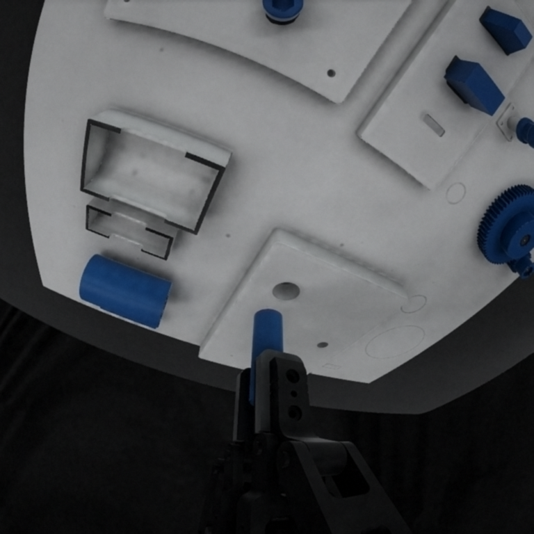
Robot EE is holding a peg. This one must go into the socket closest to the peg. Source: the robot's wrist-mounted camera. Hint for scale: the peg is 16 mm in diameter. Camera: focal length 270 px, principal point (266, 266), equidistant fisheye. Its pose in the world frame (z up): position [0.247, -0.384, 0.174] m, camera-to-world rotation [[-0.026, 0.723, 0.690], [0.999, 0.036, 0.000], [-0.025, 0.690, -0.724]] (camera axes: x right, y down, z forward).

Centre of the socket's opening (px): (286, 291)
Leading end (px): (268, 317)
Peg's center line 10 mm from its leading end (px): (267, 332)
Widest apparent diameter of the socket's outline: 27 px
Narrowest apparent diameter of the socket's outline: 18 px
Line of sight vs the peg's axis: 54°
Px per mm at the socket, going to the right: 1.6
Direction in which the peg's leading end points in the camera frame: [0.02, -0.68, 0.73]
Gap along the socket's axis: 20.7 mm
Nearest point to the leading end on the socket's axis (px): (286, 319)
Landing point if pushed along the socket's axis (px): (268, 289)

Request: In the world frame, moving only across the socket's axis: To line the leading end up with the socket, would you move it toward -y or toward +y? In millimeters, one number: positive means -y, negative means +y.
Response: -10.6

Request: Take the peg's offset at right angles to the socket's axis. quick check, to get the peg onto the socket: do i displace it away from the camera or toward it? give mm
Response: away from the camera, 2.6 mm

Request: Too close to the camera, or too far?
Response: Too close.

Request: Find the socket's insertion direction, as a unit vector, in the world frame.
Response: [0.00, 0.00, -1.00]

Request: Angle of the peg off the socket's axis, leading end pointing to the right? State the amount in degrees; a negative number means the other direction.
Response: -1

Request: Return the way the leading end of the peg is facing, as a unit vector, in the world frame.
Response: [0.01, -0.01, -1.00]
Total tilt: 1°
